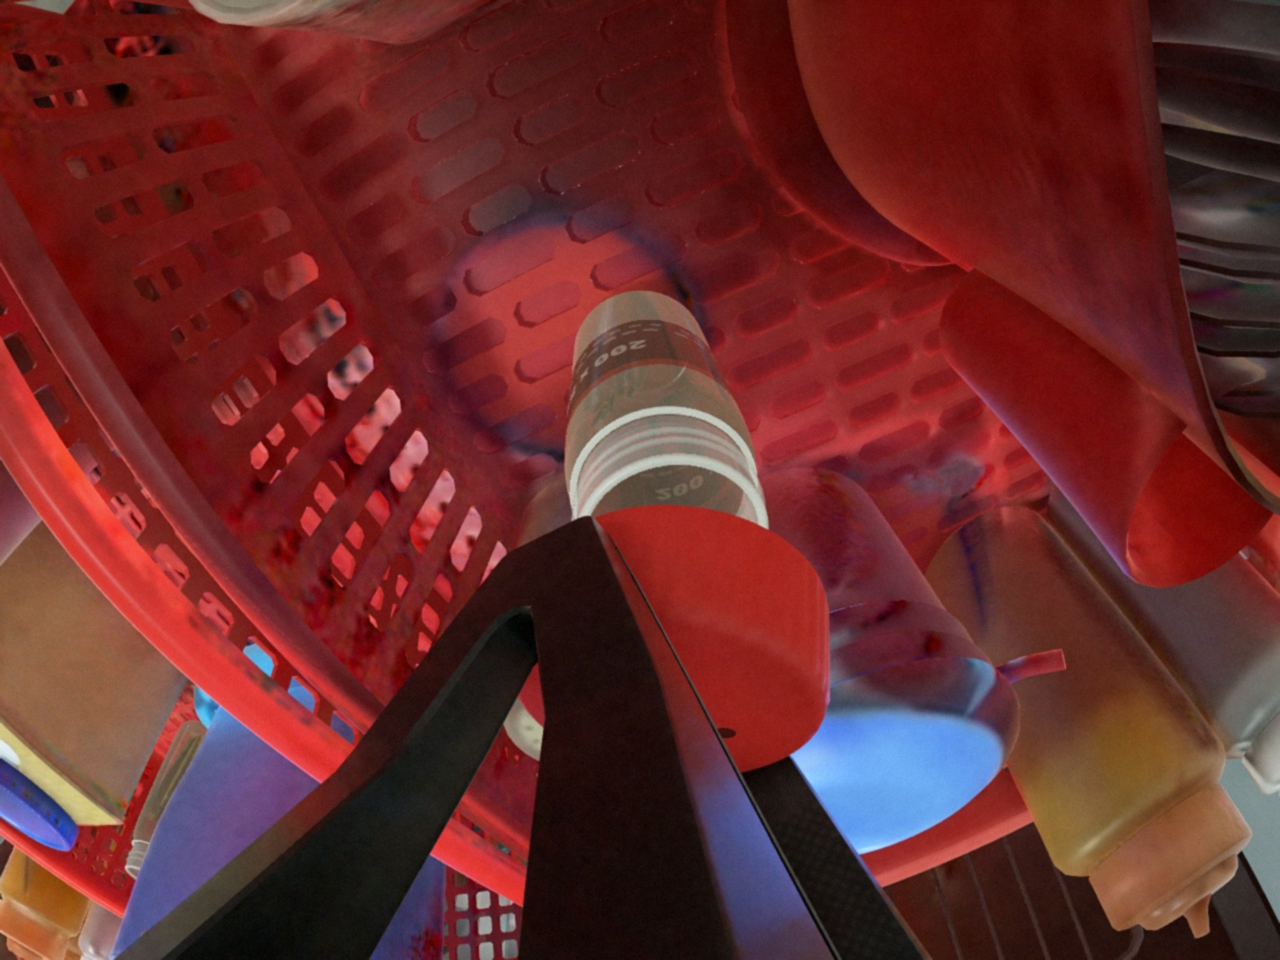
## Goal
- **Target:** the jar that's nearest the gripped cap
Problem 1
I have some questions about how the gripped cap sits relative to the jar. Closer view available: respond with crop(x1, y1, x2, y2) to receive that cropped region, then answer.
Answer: crop(390, 290, 920, 820)
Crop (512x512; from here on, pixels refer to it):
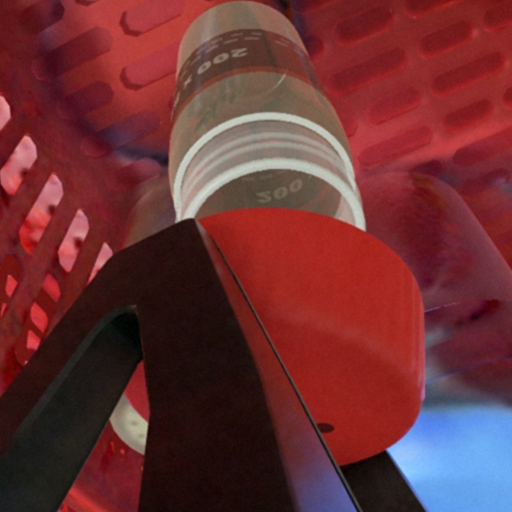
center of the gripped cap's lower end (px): [280, 314]
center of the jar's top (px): [273, 243]
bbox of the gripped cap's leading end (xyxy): [141, 206, 423, 389]
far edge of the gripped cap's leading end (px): [295, 390]
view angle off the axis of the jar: 38°
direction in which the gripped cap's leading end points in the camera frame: [0.15, -0.62, 0.77]
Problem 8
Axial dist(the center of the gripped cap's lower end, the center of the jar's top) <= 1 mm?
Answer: no
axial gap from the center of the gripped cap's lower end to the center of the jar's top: 21.7 mm
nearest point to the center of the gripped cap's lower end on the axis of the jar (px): [288, 328]
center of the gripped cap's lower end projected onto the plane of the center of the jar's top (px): [266, 229]
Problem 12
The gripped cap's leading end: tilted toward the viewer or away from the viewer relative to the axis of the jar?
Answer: toward
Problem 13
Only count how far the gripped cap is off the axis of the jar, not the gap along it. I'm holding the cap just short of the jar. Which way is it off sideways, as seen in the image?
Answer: Left.
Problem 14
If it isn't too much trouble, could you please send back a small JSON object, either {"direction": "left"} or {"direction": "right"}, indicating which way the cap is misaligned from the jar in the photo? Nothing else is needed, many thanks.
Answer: {"direction": "left"}
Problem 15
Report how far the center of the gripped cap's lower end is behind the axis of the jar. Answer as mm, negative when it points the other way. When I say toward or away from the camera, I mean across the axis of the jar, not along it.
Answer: -3.3
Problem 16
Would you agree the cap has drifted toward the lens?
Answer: Yes
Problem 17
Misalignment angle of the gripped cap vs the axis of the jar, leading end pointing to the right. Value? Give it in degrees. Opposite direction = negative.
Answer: 13
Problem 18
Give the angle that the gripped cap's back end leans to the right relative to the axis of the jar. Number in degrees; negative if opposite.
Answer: -13
